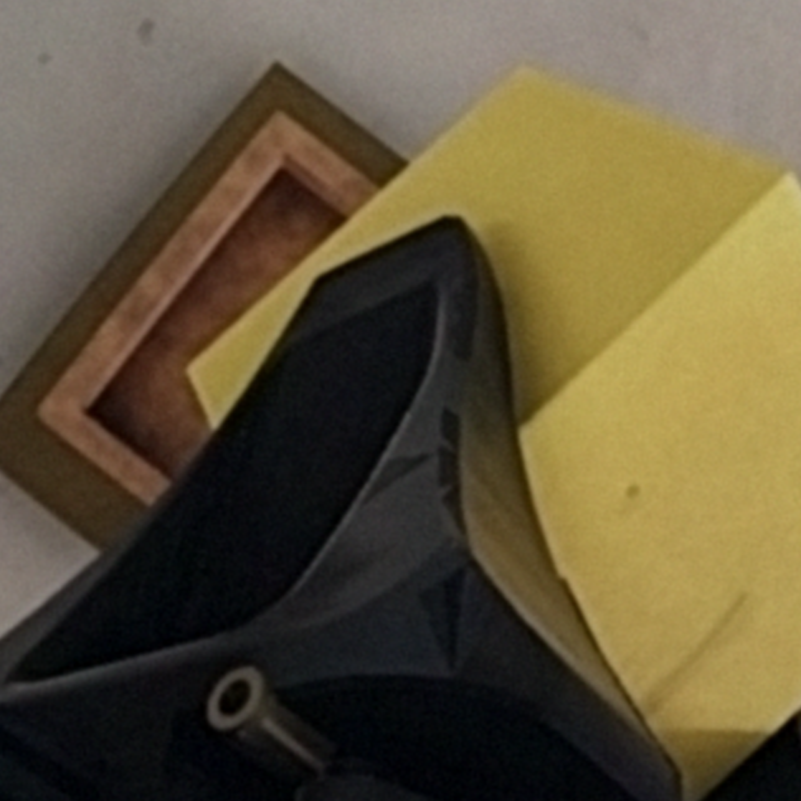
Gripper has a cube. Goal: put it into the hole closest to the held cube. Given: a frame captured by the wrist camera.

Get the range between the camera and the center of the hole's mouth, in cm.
21.7 cm
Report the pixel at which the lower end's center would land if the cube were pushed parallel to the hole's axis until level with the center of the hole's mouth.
(420, 390)
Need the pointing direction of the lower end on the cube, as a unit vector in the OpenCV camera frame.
[-0.40, -0.27, 0.88]
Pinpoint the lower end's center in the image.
(482, 361)
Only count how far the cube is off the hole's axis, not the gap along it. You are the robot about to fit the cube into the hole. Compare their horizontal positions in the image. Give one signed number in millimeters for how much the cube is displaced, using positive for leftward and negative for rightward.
-19.4 mm
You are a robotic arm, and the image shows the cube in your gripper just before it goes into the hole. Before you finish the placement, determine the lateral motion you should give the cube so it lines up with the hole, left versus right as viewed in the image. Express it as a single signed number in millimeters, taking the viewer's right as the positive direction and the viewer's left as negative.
-19.4 mm
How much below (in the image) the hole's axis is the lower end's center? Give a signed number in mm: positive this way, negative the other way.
1.2
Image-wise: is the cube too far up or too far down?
Too far down
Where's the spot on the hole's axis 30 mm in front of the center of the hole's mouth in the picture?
(330, 363)
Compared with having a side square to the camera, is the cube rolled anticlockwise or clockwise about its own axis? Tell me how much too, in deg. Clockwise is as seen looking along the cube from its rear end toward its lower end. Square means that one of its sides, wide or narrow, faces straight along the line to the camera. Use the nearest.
4.0 degrees clockwise
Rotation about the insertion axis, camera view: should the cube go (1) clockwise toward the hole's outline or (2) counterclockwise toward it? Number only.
2
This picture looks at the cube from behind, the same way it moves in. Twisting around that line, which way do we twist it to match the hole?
Counterclockwise.
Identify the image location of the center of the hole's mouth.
(314, 380)
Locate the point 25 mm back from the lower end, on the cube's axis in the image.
(561, 436)
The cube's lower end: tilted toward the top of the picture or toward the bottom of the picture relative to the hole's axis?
Up
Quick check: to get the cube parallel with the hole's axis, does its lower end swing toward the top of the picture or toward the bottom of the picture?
Down
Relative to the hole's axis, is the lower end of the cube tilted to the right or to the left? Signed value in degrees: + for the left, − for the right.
11.7
